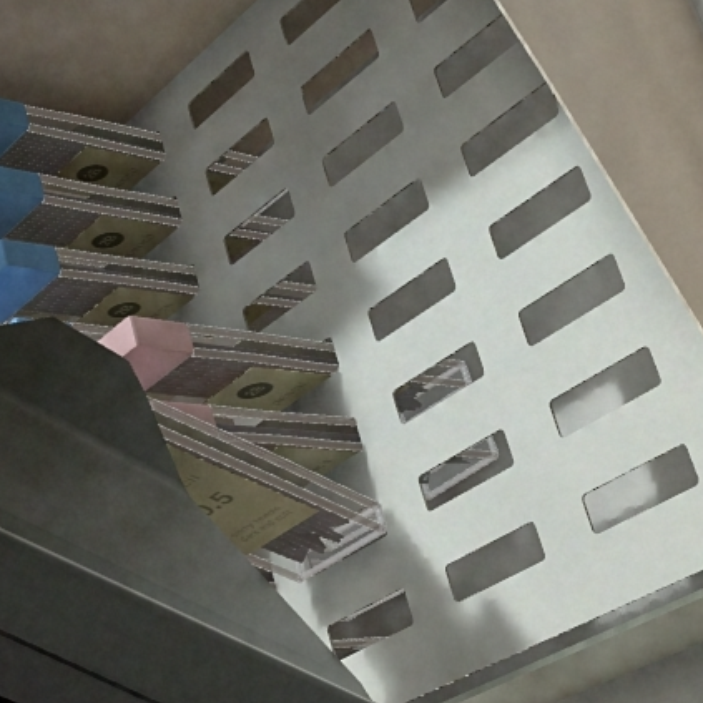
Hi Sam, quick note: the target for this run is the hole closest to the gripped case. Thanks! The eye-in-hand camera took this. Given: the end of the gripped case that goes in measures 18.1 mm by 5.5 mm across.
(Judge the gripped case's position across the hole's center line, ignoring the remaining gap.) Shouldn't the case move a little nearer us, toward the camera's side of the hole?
No
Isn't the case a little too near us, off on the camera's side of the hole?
Yes
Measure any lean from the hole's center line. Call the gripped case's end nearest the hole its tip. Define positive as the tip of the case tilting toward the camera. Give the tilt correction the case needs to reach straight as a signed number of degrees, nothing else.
4
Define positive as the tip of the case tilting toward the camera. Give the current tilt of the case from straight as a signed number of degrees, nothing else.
-4
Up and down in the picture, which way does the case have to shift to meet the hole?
Up
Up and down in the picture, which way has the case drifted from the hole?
Down
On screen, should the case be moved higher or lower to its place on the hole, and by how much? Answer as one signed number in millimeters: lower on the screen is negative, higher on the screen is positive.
+0.8 mm
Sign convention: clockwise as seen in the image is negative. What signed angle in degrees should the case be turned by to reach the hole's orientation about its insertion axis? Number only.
-6
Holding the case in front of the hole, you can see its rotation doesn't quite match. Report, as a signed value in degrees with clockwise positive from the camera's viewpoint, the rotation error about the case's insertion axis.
-6 degrees
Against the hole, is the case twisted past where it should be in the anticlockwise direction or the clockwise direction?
anticlockwise
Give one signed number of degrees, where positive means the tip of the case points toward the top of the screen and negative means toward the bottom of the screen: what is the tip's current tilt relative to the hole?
-15
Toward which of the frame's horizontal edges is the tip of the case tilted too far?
Toward the bottom edge
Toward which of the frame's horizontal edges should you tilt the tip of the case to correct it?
Toward the top edge
